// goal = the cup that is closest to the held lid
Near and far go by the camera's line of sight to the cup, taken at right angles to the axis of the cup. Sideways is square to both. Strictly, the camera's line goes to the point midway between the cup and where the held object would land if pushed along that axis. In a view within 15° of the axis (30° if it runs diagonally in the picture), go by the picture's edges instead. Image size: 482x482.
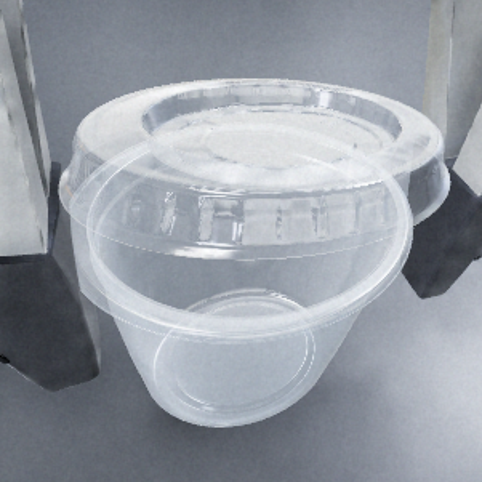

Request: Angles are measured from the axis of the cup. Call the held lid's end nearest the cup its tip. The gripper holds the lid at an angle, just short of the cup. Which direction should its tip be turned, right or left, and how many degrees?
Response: Left, 5 degrees
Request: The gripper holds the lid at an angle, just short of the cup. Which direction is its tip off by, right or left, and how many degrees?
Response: Right, 5 degrees
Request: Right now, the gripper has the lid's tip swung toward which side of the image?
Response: Right
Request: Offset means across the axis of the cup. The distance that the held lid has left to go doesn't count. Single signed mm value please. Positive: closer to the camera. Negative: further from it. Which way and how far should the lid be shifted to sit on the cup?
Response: 1.0
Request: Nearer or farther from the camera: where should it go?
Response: nearer
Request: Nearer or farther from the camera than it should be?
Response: farther
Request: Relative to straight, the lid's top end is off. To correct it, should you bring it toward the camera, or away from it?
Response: toward
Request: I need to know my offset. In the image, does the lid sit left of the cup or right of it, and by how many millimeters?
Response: Right of it, 1.9 mm
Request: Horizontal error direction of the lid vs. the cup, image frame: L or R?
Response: R
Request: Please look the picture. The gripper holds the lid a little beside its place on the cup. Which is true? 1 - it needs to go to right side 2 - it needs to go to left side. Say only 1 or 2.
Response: 2
